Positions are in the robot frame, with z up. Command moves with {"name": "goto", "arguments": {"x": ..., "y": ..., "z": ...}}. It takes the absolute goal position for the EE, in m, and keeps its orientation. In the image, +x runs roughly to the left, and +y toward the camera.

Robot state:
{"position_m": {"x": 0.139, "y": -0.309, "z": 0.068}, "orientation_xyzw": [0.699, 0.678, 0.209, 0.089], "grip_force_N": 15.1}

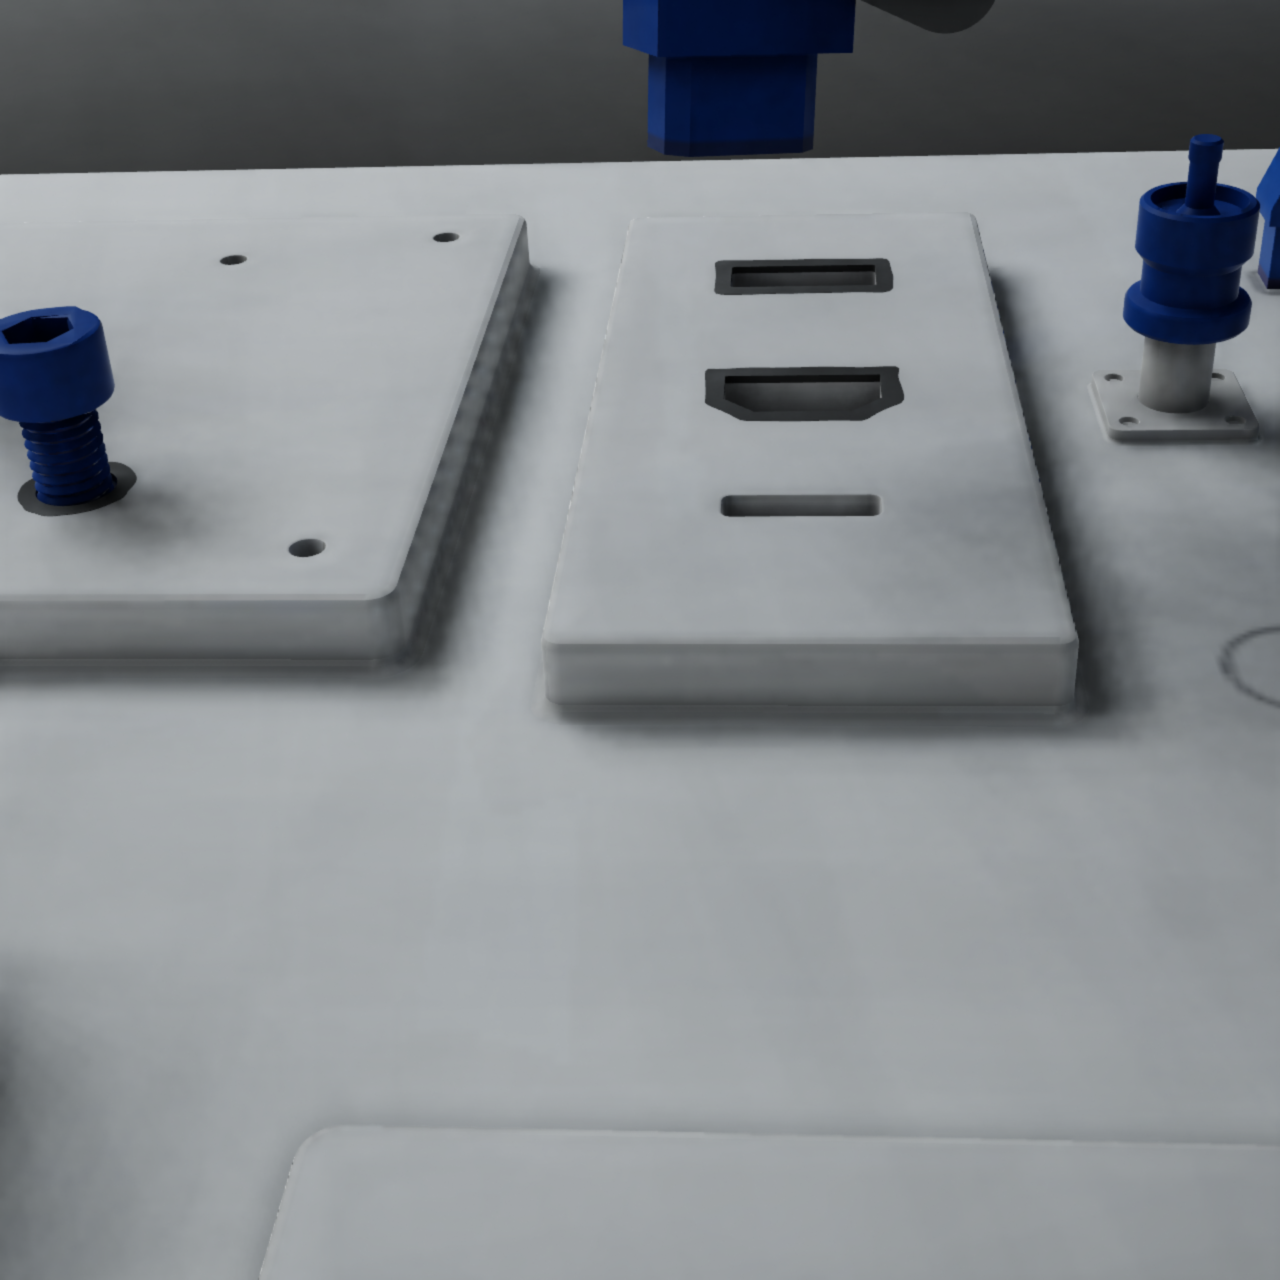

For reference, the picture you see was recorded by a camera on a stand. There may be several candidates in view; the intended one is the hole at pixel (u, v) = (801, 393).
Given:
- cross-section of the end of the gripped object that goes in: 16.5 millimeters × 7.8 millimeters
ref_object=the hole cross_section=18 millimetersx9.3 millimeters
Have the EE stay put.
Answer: {"name": "goto", "arguments": {"x": 0.139, "y": -0.309, "z": 0.068}}

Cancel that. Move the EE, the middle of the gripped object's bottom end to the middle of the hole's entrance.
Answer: {"name": "goto", "arguments": {"x": 0.132, "y": -0.317, "z": 0.037}}
